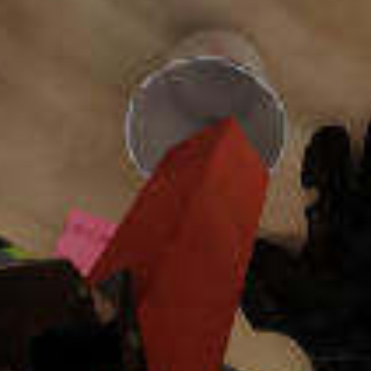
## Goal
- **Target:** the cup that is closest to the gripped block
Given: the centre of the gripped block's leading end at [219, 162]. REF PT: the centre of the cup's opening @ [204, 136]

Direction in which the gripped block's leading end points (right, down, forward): [0.25, -0.44, 0.86]
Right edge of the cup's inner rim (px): [282, 147]
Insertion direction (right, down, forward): [0.12, -0.47, 0.87]
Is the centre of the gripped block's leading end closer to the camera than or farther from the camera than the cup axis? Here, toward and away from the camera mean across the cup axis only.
Farther
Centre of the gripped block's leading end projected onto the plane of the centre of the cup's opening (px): [220, 147]
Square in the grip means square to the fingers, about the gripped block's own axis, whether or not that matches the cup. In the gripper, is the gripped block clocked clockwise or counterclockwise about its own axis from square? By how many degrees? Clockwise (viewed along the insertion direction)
1° counterclockwise
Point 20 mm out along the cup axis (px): [201, 154]
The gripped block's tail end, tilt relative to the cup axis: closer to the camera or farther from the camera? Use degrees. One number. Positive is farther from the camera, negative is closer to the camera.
0
